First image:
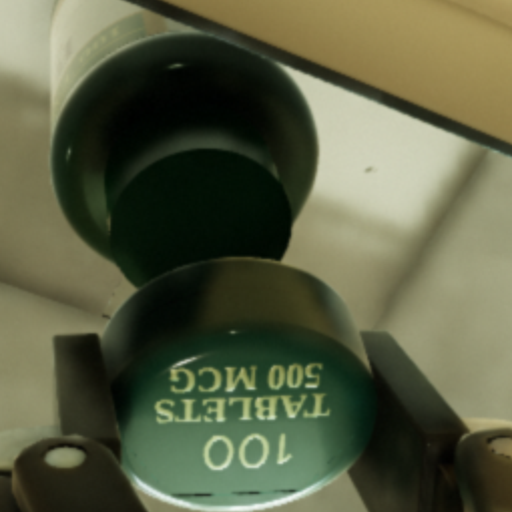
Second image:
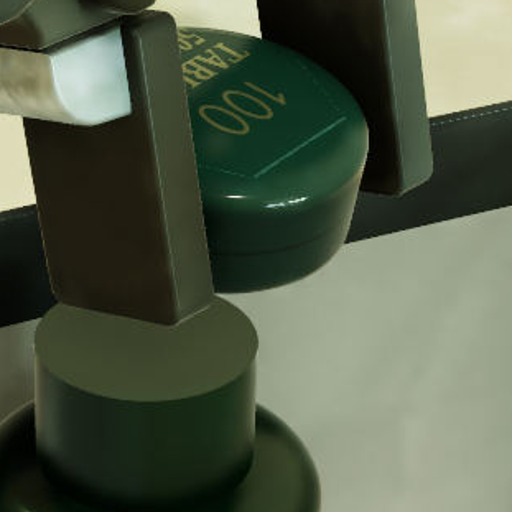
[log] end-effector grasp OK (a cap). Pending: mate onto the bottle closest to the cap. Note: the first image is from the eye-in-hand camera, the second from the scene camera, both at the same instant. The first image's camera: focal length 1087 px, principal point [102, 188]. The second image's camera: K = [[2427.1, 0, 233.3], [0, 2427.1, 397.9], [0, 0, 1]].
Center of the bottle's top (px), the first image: [200, 230]
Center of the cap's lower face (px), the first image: [227, 352]
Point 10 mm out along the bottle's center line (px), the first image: [208, 262]
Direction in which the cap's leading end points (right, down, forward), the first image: [-0.02, -0.61, 0.79]
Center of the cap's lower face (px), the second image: [200, 203]
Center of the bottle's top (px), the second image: [146, 338]
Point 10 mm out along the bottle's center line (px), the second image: [147, 276]
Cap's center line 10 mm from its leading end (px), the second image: [211, 140]
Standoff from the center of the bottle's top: 23.4 mm
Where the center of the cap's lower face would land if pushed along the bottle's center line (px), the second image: [196, 354]
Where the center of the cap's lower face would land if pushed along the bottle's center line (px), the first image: [207, 269]

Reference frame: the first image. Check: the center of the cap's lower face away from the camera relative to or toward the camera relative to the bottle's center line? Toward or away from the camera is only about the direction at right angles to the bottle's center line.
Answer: Away

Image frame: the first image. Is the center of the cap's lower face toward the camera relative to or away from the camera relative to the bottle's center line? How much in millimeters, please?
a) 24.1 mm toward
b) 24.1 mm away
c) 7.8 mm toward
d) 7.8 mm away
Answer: d

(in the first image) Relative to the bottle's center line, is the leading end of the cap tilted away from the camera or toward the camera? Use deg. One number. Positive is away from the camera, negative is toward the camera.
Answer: -8.9

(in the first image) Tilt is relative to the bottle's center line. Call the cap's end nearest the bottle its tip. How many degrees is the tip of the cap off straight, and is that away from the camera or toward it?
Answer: 8.9°, toward the camera

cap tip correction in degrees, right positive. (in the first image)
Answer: -3.2

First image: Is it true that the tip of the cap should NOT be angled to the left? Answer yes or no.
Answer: no
